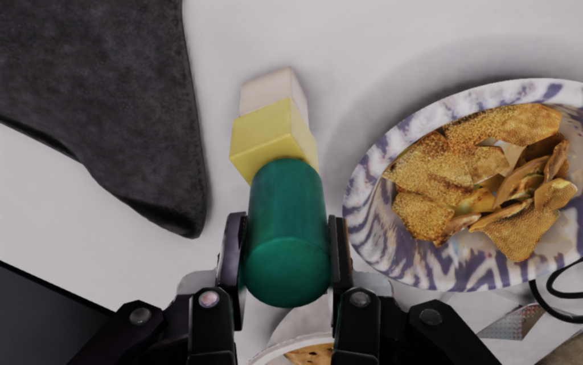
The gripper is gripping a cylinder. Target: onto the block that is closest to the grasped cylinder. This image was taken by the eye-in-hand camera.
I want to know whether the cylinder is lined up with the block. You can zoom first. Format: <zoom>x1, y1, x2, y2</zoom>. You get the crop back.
<zoom>140, 70, 400, 330</zoom>
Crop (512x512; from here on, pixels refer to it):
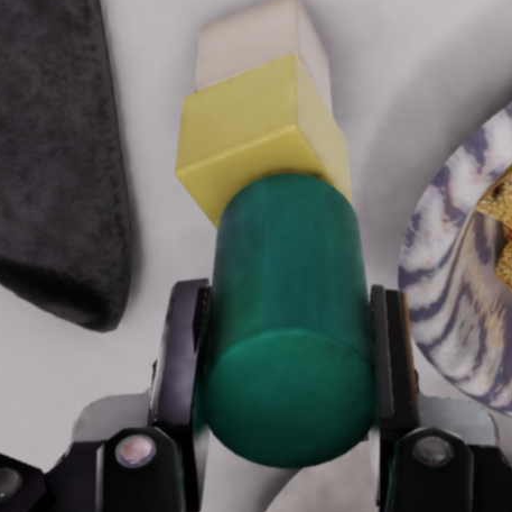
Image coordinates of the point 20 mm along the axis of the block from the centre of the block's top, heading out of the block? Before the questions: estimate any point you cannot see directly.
x=262, y=262
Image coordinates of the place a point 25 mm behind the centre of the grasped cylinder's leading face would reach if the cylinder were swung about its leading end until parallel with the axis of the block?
x=286, y=322
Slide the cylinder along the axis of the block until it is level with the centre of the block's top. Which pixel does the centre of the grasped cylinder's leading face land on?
x=289, y=212
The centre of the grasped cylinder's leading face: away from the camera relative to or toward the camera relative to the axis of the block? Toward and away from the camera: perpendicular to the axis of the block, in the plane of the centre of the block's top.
Away
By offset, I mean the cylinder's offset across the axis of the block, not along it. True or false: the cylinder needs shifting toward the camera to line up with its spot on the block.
True
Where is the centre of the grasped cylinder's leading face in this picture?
x=288, y=235
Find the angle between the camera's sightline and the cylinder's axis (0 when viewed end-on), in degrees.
29.8
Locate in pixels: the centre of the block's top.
x=265, y=197
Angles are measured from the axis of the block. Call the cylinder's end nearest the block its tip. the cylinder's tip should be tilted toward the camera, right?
yes
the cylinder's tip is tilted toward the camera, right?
no
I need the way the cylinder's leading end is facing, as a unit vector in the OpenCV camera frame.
[0.00, -0.49, 0.87]
